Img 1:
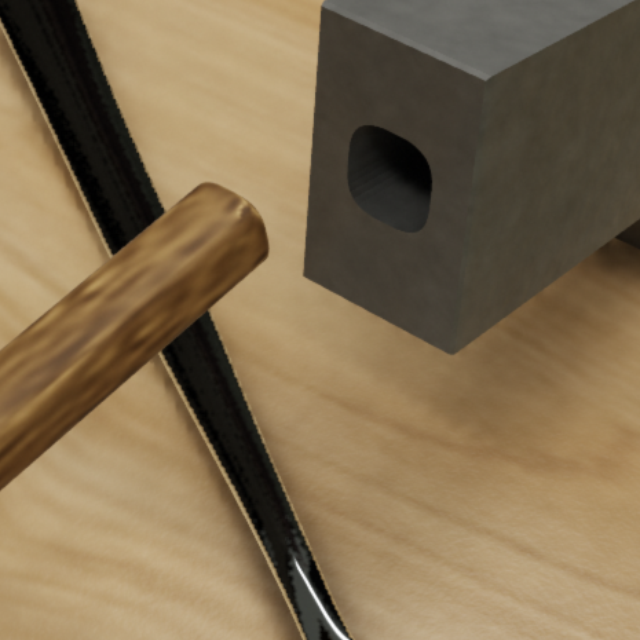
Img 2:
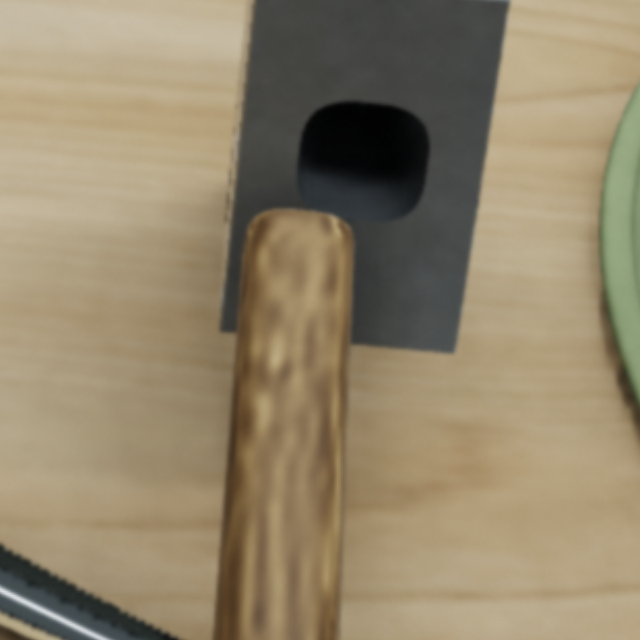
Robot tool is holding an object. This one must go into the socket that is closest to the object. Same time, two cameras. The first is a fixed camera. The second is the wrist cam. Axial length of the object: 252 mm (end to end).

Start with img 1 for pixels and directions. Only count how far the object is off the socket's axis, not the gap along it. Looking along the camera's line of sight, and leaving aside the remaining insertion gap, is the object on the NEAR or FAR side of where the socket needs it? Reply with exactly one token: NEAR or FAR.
FAR
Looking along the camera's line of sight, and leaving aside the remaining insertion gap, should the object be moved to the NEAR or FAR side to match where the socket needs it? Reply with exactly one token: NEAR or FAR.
NEAR
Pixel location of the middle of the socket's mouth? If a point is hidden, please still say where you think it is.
[388, 179]
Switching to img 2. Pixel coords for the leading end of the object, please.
[298, 245]
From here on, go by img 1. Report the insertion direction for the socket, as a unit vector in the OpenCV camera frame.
[0.52, -0.42, 0.75]
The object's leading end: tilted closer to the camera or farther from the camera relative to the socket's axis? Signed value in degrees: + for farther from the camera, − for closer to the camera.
-11
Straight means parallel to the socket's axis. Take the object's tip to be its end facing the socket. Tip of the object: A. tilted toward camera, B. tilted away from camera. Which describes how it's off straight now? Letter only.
A
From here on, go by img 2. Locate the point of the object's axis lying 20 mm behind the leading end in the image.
[285, 471]
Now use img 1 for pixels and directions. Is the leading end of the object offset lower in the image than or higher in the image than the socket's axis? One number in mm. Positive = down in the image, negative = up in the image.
-3.4
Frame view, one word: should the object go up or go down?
down
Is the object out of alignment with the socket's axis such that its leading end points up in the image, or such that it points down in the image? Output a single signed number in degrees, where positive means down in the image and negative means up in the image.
-11
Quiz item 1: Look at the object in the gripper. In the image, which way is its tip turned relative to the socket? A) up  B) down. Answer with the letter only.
A
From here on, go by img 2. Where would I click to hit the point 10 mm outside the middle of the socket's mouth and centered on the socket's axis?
[365, 224]
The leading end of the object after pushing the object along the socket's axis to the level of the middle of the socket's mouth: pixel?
[300, 154]
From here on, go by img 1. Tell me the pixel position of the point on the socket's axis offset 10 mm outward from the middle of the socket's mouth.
[315, 221]
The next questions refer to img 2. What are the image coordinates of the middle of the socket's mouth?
[362, 162]
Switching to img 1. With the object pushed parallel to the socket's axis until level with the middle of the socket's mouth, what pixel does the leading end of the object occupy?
[349, 157]
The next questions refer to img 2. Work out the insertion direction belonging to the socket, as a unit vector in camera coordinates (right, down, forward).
[-0.02, -0.42, 0.91]
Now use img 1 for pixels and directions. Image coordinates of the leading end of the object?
[238, 217]
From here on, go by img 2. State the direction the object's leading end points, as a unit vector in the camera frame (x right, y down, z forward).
[0.01, -0.65, 0.76]
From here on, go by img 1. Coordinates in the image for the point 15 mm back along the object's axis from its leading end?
[109, 328]
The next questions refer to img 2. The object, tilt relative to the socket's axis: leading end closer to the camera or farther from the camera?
Closer
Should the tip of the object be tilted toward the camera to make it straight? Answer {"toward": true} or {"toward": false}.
{"toward": false}
